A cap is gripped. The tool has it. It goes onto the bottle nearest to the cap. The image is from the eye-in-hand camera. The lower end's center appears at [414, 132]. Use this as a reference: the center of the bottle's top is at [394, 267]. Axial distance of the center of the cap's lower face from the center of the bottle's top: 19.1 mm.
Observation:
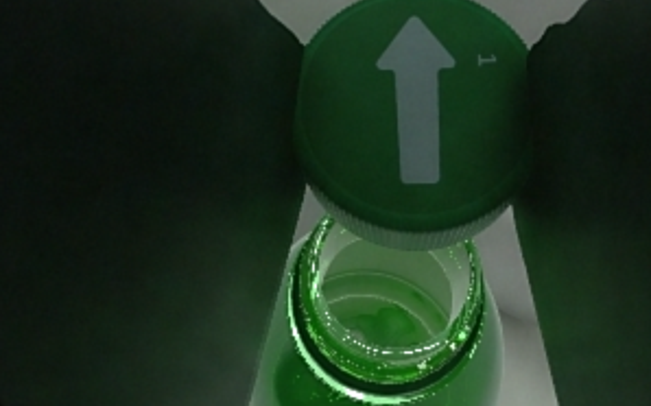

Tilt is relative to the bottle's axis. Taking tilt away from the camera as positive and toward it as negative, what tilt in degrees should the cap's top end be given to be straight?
+10°
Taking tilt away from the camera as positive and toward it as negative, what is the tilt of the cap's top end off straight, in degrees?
-10°
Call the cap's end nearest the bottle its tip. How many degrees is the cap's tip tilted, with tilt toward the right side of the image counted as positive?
2°
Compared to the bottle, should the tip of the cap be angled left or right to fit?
Left.
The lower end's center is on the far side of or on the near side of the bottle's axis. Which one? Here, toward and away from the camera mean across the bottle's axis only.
far side
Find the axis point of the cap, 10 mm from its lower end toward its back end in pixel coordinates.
[416, 105]
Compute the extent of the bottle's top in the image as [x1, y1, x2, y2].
[307, 186, 480, 359]
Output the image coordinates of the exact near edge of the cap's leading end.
[386, 248]
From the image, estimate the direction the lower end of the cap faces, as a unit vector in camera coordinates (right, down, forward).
[0.00, 0.39, 0.92]
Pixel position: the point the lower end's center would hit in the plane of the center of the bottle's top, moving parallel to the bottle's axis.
[401, 189]
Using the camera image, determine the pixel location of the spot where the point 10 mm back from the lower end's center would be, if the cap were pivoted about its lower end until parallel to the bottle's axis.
[423, 94]
